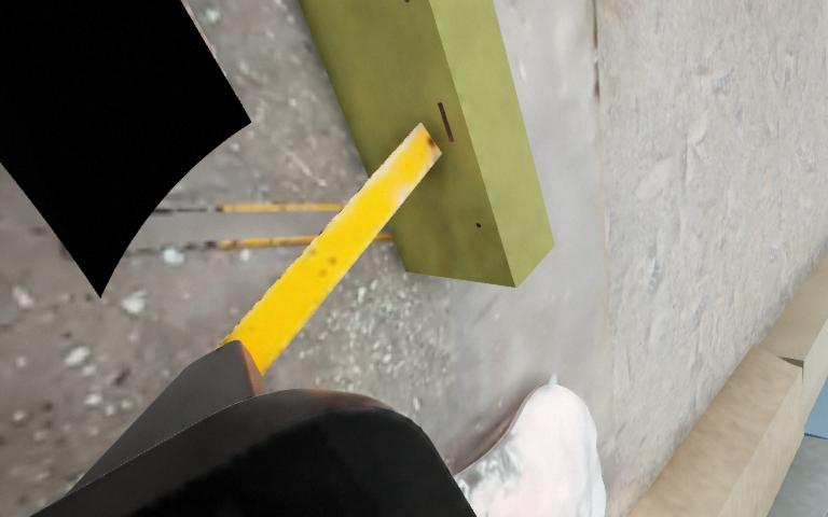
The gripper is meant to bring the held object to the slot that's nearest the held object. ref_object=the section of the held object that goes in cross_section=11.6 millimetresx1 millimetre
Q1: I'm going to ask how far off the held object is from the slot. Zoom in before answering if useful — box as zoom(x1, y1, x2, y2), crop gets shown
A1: zoom(320, 70, 490, 240)
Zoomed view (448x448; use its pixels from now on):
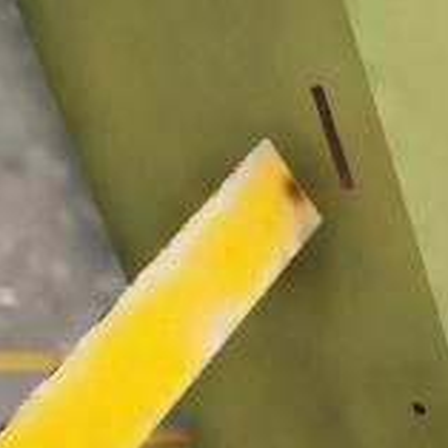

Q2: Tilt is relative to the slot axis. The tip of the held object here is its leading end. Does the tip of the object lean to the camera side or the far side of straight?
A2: It leans to the far side, by 8°.

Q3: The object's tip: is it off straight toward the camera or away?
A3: Away, by 8°.

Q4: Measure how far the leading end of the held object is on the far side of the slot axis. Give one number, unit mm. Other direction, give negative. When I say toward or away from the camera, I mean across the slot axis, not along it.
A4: 6

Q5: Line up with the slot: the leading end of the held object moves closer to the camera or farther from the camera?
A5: Closer

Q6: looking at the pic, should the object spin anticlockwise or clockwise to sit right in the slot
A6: clockwise

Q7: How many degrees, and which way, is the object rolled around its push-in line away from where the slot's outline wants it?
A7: 14° counterclockwise.

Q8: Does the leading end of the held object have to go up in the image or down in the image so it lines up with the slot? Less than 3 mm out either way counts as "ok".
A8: ok

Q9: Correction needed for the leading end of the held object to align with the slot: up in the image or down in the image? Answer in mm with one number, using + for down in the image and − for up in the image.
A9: -1

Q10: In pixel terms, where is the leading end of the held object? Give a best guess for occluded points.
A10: x=293, y=180

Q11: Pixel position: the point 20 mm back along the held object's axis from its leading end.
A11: x=214, y=274

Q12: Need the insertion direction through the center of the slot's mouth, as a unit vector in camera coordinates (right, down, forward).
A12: [0.61, -0.54, 0.58]

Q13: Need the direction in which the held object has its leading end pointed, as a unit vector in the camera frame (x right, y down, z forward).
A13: [0.43, -0.63, 0.64]

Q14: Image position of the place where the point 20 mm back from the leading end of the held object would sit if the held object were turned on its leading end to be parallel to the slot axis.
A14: x=180, y=260

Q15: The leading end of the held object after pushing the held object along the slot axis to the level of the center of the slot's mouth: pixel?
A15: x=308, y=169

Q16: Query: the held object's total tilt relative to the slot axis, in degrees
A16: 12
